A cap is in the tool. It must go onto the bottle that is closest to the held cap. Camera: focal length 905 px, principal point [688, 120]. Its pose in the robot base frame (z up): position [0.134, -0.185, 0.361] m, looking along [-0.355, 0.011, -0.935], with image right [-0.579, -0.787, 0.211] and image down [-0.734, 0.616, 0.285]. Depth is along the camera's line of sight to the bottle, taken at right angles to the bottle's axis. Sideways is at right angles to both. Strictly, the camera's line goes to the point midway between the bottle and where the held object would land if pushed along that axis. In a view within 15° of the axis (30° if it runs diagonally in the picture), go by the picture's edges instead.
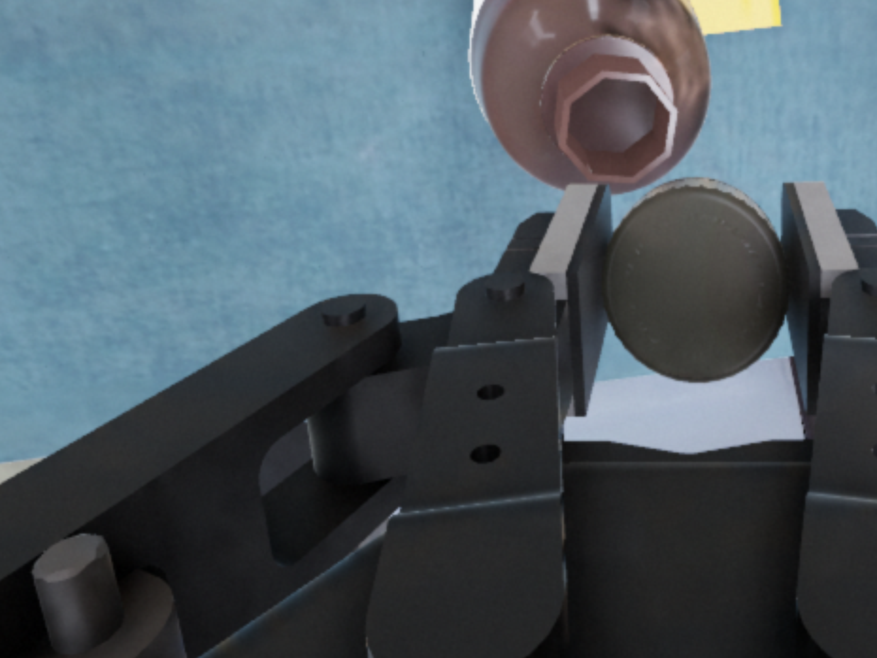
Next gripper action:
Tilt the cap's back end 5° right and 22° to the far side, pivoting on its leading end. Shift the cap 2 mm left and 16 mm to the near side. Then guide it straight on.
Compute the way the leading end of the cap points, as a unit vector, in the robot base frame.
[-0.38, -0.01, -0.93]
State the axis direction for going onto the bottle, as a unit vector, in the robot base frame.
[0.00, 0.00, -1.00]
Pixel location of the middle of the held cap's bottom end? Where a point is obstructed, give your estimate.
[697, 266]
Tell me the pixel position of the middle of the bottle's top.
[618, 128]
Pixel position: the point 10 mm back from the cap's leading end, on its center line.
[696, 275]
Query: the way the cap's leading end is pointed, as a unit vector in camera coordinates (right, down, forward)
[0.03, 0.01, 1.00]
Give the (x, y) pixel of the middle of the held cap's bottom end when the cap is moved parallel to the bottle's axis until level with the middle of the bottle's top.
[657, 187]
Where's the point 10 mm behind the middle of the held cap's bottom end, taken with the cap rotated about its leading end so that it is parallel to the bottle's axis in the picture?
[711, 293]
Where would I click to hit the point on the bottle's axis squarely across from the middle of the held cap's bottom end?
[650, 195]
